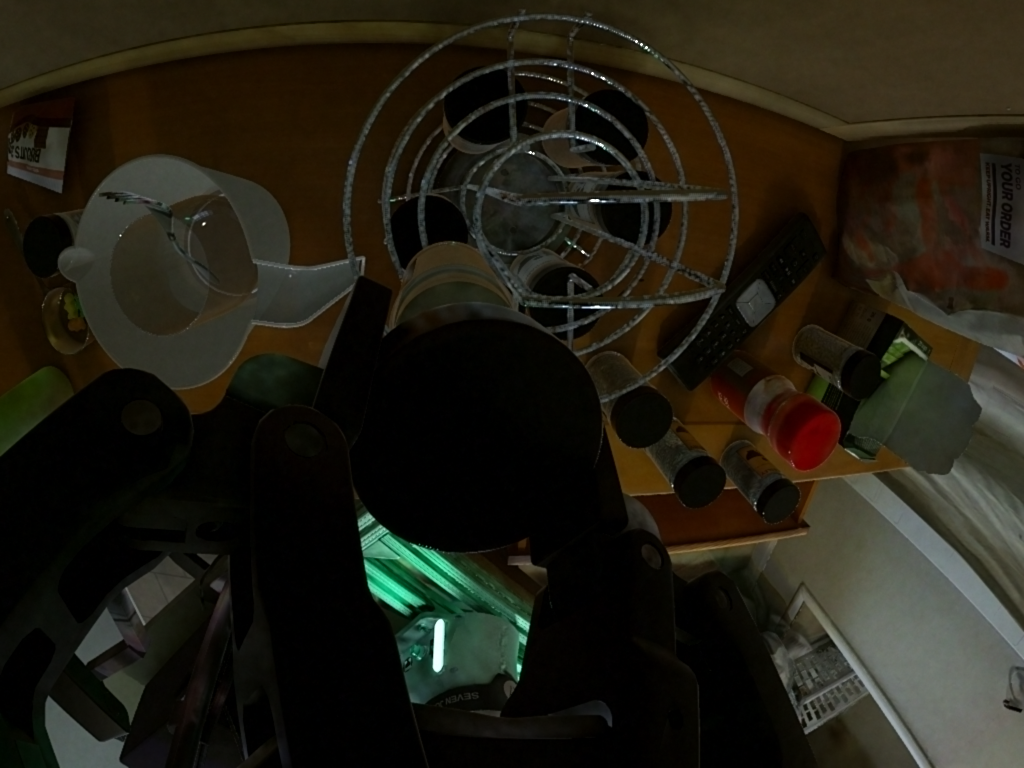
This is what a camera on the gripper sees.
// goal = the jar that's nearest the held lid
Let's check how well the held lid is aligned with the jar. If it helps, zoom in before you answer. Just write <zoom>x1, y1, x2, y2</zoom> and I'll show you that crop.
<zoom>220, 130, 640, 550</zoom>
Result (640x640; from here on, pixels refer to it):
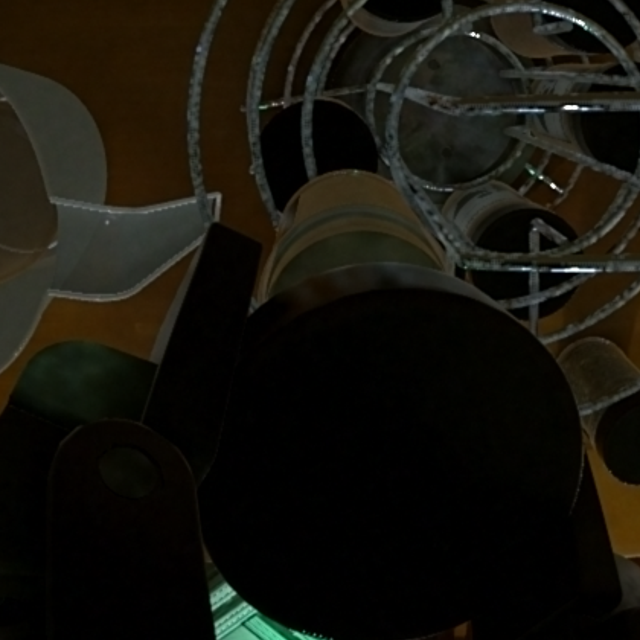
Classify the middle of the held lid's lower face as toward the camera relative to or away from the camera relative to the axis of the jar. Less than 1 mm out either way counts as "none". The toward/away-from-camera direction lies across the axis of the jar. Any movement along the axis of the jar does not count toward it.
Toward
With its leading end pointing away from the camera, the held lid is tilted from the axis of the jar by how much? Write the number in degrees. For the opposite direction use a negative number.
1
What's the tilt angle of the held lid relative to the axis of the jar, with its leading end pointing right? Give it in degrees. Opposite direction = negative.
-7
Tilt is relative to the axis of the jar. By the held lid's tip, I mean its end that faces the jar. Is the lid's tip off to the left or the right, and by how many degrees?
The left, 7°
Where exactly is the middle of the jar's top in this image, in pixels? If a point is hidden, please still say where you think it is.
(358, 309)
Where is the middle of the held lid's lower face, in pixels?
(376, 441)
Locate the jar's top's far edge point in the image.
(369, 389)
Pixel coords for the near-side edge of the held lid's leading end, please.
(352, 263)
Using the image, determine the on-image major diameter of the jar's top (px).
172 px
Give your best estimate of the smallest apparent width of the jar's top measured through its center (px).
163 px
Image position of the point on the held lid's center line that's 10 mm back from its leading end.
(393, 478)
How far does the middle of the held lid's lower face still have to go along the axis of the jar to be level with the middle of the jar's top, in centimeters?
7.2 cm
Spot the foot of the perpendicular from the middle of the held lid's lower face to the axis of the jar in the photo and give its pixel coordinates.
(382, 479)
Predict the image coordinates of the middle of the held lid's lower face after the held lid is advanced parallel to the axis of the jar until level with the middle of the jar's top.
(355, 285)
